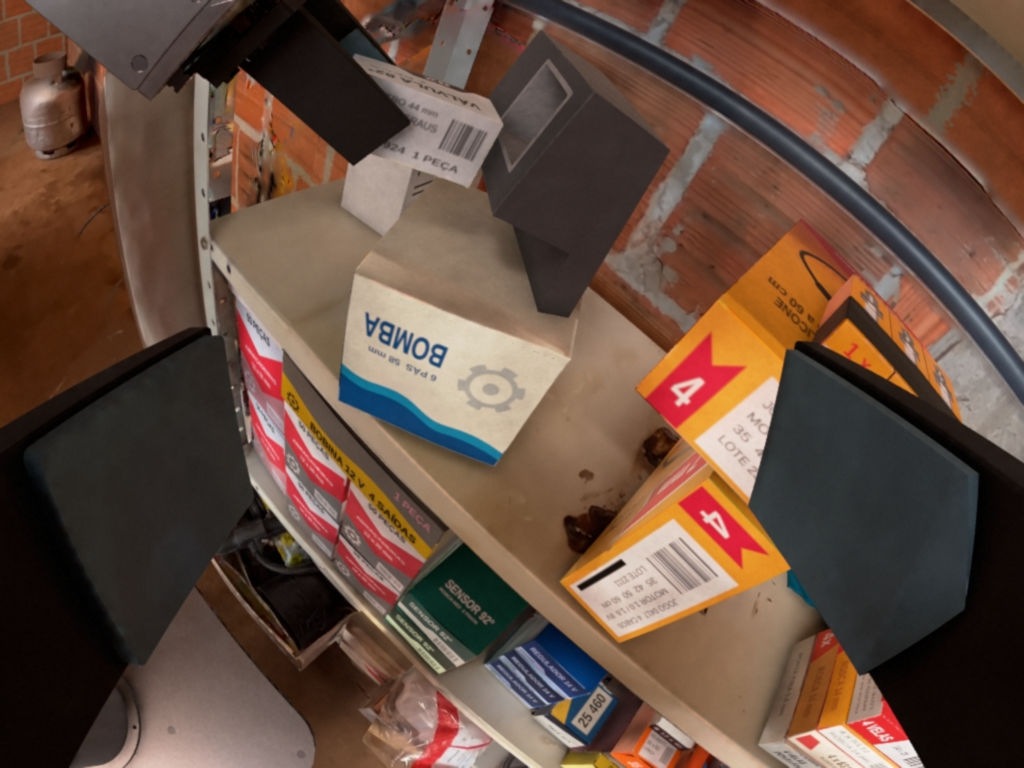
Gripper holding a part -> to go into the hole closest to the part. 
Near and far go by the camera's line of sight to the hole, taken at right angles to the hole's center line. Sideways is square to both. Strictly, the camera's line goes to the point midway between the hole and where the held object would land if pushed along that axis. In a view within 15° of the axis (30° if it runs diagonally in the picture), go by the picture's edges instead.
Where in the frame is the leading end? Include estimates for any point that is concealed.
(479, 142)

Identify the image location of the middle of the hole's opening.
(529, 111)

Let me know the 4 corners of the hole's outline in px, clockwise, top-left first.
(546, 63), (569, 95), (511, 166), (497, 125)

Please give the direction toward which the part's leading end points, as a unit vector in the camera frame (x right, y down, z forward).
[0.85, 0.18, 0.50]

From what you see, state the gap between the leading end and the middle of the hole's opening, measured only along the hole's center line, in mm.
6

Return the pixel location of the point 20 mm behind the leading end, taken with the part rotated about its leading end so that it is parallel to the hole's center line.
(443, 123)

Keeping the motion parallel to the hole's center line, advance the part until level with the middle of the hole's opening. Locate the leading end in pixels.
(491, 148)

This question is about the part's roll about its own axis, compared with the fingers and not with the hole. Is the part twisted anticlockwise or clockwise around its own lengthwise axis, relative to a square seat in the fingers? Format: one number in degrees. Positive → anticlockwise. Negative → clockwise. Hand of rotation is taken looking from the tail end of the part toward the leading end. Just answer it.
5

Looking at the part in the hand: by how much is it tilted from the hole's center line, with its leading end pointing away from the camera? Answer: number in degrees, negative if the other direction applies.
-1

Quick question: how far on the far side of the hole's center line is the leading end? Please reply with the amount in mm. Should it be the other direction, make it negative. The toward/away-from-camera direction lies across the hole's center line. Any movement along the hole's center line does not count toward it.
17

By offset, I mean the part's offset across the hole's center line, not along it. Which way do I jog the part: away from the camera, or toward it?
toward

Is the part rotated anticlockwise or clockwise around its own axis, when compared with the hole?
Anticlockwise

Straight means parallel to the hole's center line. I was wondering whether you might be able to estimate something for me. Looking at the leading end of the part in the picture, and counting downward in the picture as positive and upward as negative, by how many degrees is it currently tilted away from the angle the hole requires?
-5°

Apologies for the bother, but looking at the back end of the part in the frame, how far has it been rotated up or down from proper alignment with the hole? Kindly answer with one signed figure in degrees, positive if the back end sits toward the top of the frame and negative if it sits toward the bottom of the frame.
-5°

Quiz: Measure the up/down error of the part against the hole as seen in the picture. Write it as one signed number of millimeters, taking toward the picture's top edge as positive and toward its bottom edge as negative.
-23 mm

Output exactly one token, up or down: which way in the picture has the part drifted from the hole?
down
